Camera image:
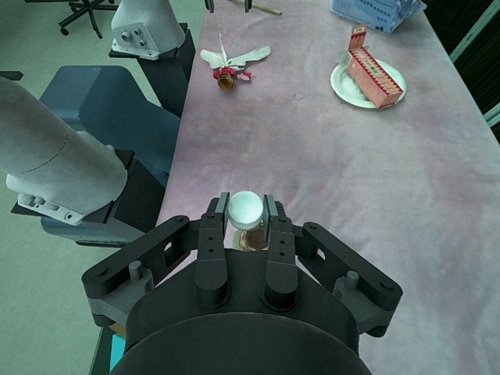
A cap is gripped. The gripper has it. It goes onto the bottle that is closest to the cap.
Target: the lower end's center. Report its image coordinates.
(245, 214)

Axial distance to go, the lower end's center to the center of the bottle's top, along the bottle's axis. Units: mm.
Unclear when looking along the axis: roughly 2 to 22 mm. A look from the side would help.

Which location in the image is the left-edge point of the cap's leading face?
(228, 214)

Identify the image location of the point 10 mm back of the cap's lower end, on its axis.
(245, 209)

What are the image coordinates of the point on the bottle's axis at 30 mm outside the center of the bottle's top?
(257, 227)

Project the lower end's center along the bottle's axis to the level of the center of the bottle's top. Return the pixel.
(246, 219)

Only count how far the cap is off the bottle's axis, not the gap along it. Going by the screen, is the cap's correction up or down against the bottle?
The correction is down on the screen.

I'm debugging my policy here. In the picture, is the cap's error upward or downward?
Upward

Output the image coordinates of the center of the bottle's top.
(258, 236)

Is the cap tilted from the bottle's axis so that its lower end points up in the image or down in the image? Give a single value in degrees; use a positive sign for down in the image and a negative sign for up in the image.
+4

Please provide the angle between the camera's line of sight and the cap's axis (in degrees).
22
